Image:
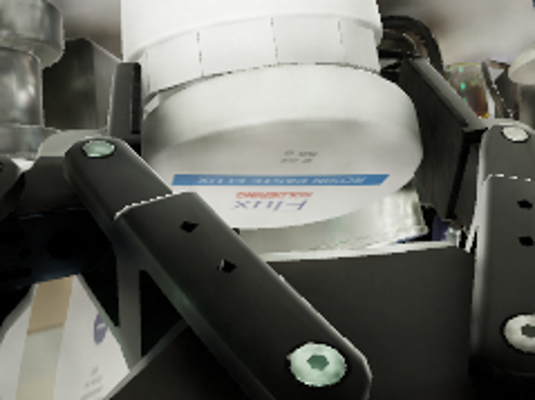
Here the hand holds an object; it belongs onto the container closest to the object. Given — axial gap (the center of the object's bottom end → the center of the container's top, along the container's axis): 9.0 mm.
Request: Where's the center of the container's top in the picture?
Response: (260, 97)

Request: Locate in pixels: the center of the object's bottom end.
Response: (276, 134)

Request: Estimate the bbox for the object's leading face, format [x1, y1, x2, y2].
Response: [136, 61, 414, 185]

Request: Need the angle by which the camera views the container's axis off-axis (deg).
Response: 78 degrees

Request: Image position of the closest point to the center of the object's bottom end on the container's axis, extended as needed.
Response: (264, 135)

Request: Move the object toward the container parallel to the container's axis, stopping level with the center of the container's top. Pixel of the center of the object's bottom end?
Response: (271, 96)

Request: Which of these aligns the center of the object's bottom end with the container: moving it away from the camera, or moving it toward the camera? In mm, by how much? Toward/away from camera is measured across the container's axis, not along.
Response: Can't tell exactly from this view: somewhere between 8 mm toward and 3 mm away. I'd look again from closer, or from another side.

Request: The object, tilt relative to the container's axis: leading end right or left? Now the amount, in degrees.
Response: Right, 1 degree

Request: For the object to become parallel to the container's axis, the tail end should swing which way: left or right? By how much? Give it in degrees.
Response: Right, 1 degree

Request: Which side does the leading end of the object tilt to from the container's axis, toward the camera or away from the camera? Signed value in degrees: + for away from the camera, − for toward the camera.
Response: 16
